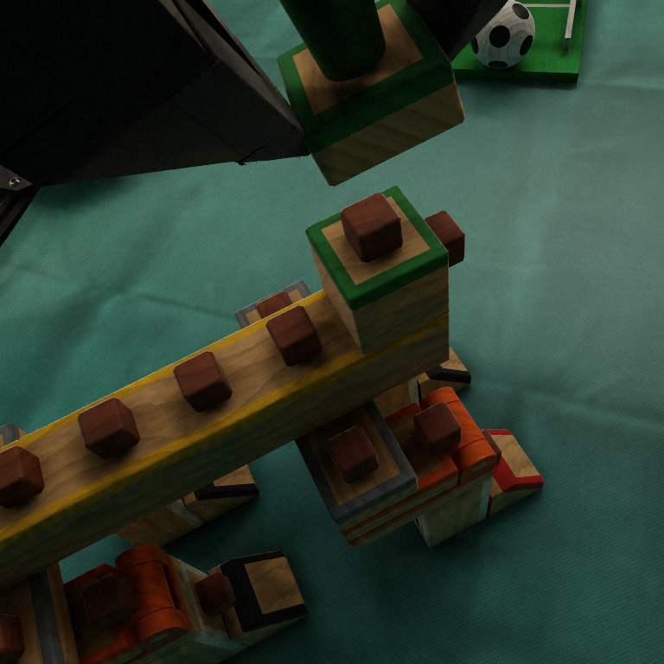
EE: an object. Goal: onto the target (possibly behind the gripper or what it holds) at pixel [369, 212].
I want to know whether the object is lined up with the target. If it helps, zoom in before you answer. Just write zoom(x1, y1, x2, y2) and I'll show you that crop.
zoom(220, 0, 550, 330)
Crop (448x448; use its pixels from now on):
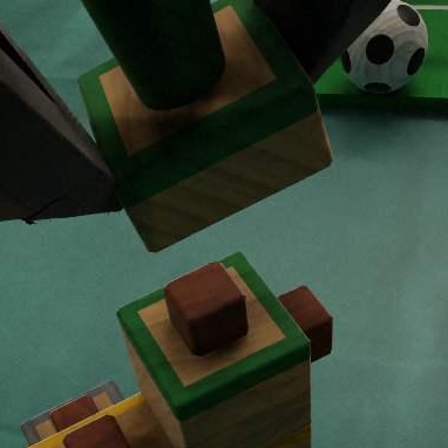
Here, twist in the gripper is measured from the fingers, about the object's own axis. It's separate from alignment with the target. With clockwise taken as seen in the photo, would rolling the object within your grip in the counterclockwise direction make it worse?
No
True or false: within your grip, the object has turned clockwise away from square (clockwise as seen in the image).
True
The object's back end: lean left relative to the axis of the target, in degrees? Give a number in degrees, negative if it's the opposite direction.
13
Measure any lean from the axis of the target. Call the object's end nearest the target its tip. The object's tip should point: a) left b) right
a
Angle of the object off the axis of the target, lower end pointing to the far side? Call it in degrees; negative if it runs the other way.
-3
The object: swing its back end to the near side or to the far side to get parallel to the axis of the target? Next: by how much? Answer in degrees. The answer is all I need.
near side, 3 degrees
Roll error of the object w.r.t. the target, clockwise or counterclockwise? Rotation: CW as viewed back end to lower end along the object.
clockwise
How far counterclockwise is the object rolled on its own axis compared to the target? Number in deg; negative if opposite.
-11
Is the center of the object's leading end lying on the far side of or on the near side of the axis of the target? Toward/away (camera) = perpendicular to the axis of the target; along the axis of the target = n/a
near side
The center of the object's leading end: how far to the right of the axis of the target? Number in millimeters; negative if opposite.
5.6
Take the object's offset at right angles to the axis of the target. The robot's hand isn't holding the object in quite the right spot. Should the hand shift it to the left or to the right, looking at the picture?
It should shift it to the left.
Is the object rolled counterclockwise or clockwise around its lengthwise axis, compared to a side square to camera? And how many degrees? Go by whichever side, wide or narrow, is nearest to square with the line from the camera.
counterclockwise, 2 degrees
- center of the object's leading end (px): [215, 157]
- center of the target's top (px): [203, 288]
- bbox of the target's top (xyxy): [161, 255, 246, 323]
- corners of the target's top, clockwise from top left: [161, 282], [216, 255], [246, 295], [189, 323]
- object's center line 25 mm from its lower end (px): [158, 23]
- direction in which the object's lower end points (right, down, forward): [0.38, 0.50, 0.78]
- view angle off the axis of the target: 42 degrees
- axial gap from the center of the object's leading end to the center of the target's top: 32.9 mm
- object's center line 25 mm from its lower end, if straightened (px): [197, 16]
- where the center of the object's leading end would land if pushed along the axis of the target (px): [232, 289]
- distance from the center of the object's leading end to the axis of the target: 5.8 mm
